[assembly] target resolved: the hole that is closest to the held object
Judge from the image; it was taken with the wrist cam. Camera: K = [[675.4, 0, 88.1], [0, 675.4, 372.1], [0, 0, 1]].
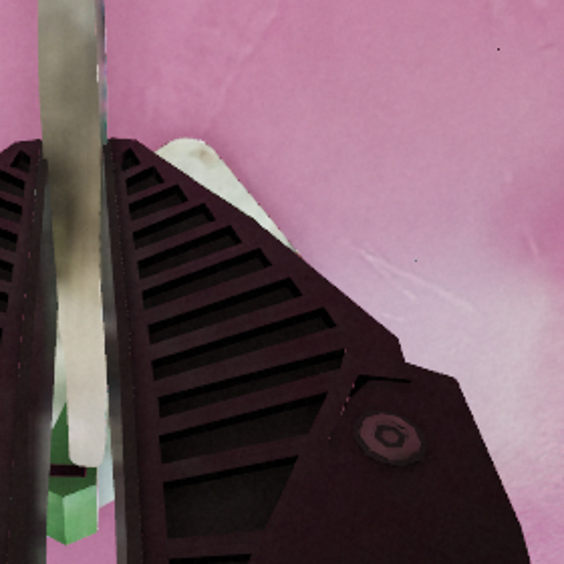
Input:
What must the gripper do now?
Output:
Tilt the held object's tail end 15 degrees to the far side, pivoting on its leading end. Twist it 6 degrees counterclockwise, as seen from its tail end. Move the held object 5 mm left and 7 mm to the far side. Then push it straight in.
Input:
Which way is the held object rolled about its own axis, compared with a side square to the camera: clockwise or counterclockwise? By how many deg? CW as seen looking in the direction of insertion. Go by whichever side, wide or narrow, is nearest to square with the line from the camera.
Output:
clockwise, 10 degrees
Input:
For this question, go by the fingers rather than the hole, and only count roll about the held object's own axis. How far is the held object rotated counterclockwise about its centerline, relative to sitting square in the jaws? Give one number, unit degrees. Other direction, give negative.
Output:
-9
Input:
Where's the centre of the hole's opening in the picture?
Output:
(66, 470)
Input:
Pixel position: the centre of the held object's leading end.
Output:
(86, 462)
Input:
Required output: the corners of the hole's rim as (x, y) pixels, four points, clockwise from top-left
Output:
(47, 464), (85, 465), (84, 476), (46, 475)
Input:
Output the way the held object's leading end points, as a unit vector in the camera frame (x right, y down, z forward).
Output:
[0.01, 0.60, 0.80]
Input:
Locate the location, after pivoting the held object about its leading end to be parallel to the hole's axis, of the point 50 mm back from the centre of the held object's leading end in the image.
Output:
(80, 256)
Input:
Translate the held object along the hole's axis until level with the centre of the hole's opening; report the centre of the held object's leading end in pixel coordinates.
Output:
(87, 492)
